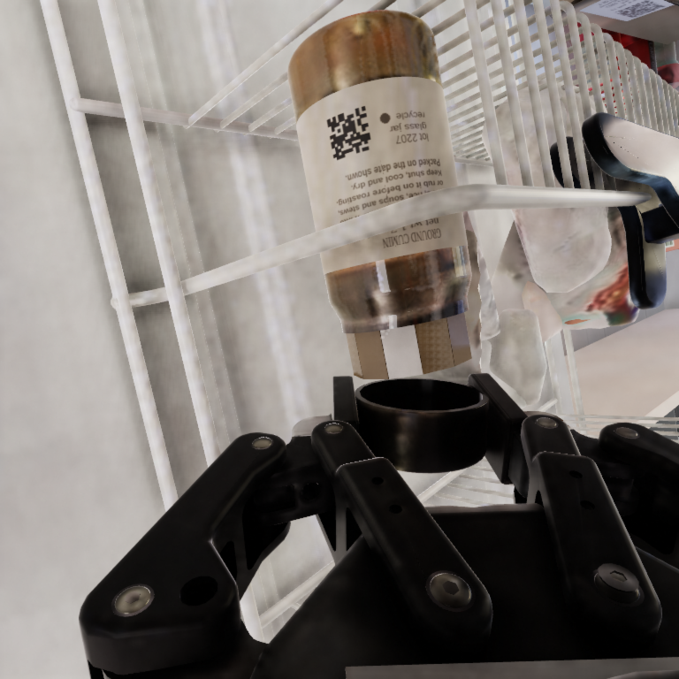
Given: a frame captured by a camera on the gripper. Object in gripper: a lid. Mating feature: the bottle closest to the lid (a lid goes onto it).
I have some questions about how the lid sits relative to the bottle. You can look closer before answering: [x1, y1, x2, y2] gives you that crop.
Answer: [300, 280, 540, 520]
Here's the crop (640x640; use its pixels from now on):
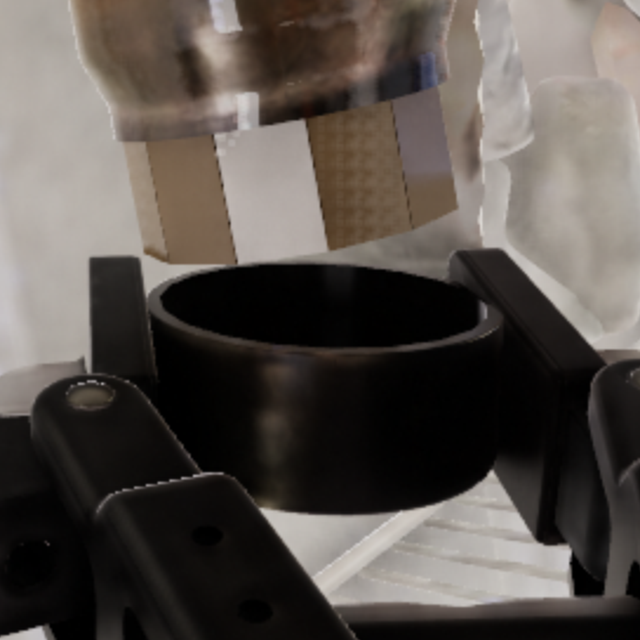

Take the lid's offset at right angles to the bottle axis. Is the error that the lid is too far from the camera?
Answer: Yes

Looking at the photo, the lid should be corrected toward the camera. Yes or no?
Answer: Yes

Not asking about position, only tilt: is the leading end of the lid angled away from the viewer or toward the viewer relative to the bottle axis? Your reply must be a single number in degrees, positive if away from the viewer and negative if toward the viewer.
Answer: -2

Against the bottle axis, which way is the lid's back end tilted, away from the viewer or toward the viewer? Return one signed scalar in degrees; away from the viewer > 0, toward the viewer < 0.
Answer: 2

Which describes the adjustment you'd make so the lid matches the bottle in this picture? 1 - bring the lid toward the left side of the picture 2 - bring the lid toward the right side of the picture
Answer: 1

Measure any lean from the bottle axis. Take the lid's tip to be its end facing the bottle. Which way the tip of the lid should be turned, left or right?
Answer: It should be turned to the left.
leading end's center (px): [320, 300]
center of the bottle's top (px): [300, 225]
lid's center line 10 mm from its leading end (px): [318, 377]
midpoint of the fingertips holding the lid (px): [286, 310]
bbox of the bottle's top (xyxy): [148, 190, 459, 265]
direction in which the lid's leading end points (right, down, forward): [-0.01, -0.99, -0.15]
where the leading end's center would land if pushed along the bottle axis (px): [305, 220]
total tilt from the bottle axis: 11°
